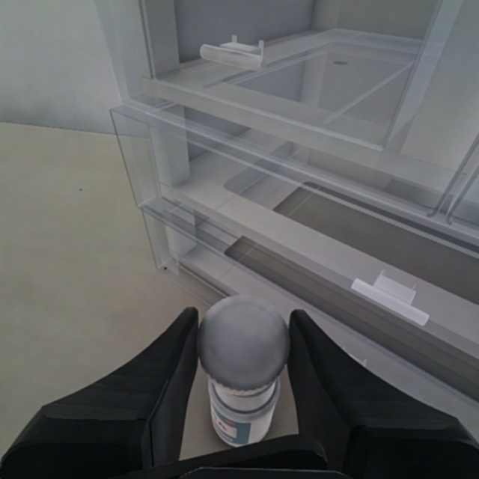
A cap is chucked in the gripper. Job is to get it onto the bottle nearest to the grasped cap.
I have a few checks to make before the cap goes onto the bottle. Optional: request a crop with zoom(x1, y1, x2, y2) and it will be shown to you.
zoom(140, 240, 330, 430)
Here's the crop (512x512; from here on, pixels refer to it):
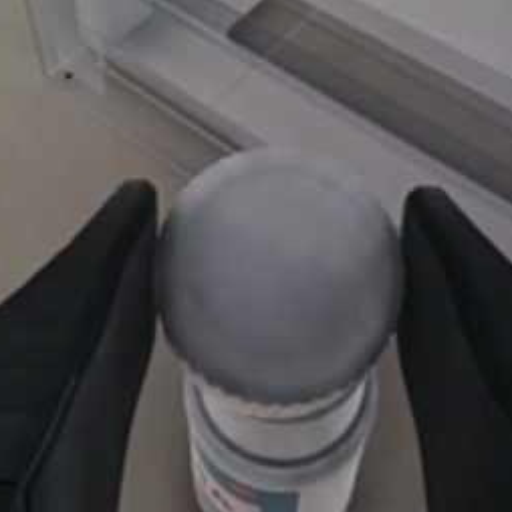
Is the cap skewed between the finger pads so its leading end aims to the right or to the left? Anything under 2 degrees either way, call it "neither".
neither
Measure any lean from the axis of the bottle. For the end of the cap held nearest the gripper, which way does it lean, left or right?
right
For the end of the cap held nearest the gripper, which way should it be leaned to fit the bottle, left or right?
left
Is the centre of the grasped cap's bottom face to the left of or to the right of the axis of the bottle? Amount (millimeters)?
left, 2 mm
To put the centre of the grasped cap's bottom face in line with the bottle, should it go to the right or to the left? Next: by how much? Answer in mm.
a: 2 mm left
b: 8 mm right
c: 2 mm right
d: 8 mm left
c
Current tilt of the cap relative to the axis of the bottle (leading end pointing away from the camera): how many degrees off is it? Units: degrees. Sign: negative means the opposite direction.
15
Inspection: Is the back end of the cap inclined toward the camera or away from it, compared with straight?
The back end is inclined 15° toward the camera.
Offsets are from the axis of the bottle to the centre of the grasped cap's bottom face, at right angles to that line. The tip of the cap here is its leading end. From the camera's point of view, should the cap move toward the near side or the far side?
Toward the far side.
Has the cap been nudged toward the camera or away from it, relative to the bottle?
Toward it
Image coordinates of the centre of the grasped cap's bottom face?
(273, 292)
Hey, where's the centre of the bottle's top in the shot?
(285, 330)
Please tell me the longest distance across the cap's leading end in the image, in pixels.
235 px
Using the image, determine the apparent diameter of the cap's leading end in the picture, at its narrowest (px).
224 px
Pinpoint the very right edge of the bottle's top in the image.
(374, 339)
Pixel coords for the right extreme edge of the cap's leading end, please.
(385, 304)
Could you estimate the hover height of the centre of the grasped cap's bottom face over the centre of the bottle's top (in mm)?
17 mm
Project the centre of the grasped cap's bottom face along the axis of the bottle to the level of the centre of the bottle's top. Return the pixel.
(270, 341)
